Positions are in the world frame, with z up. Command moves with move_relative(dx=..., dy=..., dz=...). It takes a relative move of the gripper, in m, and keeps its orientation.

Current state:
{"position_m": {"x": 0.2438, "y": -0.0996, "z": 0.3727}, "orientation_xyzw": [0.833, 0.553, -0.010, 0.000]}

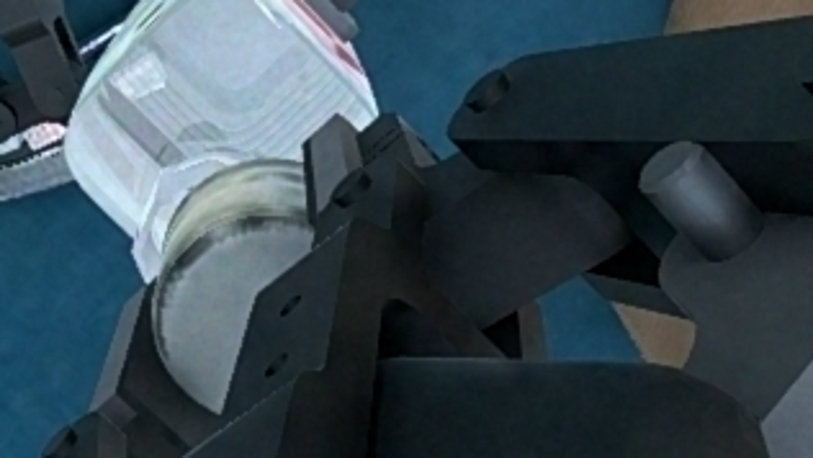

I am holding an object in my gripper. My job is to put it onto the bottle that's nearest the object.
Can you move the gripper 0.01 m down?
move_relative(dx=0.0000, dy=0.0000, dz=-0.0100)
